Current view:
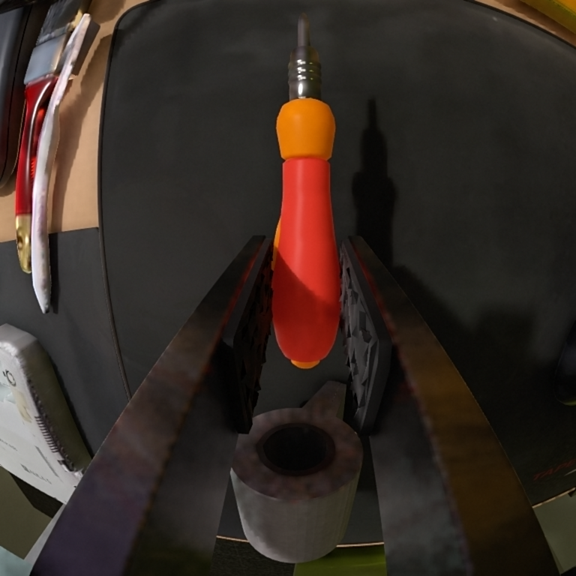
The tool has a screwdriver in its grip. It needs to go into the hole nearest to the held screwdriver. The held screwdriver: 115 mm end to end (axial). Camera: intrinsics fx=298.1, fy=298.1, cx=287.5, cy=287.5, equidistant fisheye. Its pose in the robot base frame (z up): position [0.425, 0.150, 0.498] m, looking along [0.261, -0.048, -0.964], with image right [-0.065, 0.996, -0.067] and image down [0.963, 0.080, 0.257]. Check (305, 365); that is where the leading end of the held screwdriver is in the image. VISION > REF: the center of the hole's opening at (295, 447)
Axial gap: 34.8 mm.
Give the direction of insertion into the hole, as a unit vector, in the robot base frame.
[1.00, 0.08, 0.00]

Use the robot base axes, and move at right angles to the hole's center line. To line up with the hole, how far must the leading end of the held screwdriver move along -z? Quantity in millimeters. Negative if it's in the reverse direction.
-3

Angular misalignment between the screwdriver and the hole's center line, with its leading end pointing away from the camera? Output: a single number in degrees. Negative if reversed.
0

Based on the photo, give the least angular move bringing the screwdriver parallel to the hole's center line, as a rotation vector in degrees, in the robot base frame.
[0, 0, 0]

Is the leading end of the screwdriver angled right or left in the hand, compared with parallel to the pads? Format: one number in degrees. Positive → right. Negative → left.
0

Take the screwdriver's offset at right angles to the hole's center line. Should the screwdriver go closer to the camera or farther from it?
Closer

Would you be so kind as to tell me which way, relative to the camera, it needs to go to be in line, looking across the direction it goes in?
Toward the camera

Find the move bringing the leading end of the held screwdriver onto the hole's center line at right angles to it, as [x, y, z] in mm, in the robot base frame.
[0.2, -3.0, 2.9]

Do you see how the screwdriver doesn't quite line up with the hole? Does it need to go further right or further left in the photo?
It needs to go further left.

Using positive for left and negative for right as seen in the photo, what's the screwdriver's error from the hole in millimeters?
-3 mm

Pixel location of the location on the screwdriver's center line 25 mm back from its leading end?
(306, 290)

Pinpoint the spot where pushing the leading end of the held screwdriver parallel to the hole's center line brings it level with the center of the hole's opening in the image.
(303, 442)

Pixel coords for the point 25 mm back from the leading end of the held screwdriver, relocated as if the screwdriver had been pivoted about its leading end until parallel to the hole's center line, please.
(306, 291)
